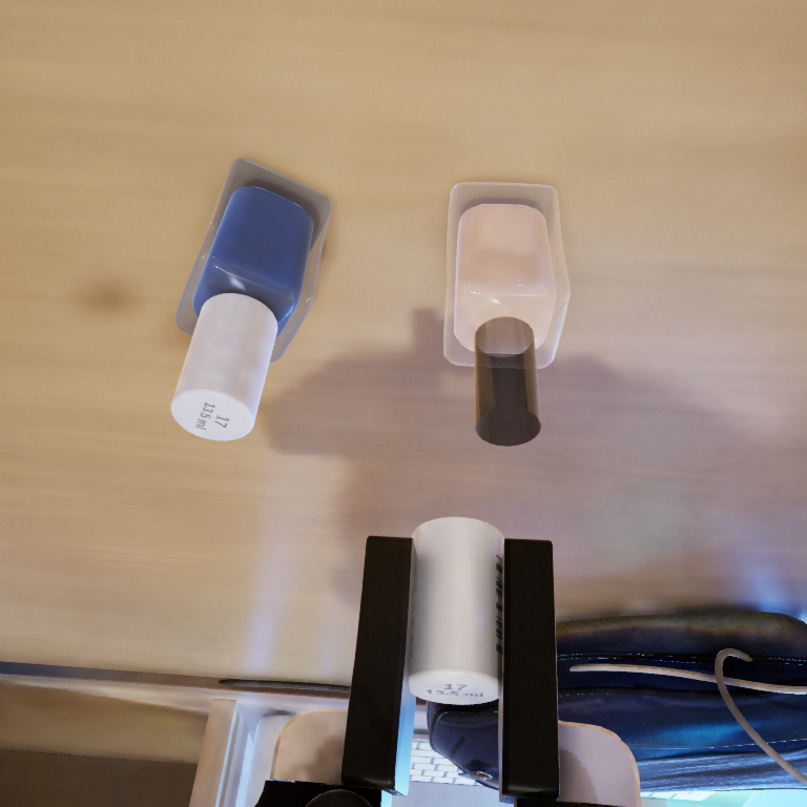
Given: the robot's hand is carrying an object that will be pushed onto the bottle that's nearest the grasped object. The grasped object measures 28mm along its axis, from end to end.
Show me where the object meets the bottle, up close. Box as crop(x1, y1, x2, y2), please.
crop(290, 340, 700, 750)
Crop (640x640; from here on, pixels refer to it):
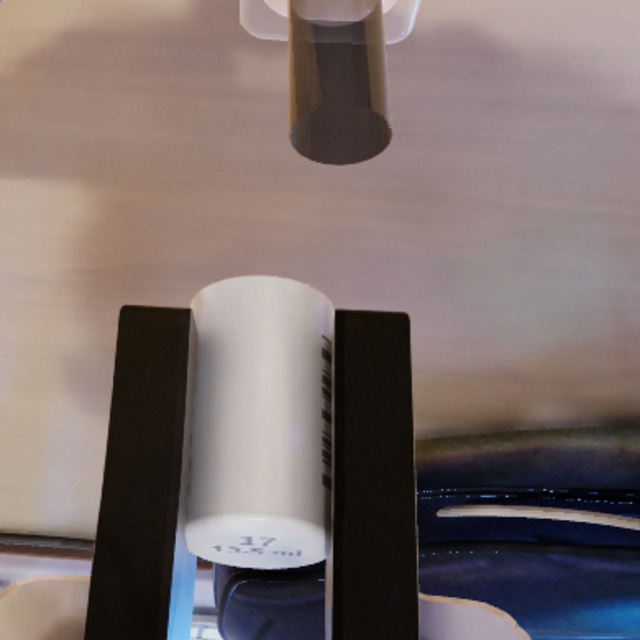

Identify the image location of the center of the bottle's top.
[340, 136]

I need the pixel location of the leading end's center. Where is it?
[261, 310]

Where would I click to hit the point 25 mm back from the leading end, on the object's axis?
[257, 522]

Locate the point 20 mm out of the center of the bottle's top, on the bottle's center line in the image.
[346, 273]

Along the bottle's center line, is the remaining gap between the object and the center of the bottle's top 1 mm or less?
no

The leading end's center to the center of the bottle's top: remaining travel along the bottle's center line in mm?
22.4 mm

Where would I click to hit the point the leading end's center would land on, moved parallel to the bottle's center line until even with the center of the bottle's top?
[263, 158]

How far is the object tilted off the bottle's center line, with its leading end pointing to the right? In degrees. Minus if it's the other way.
+1

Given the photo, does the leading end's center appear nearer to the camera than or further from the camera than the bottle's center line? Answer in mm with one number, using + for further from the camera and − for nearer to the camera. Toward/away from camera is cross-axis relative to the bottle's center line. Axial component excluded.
+4.6
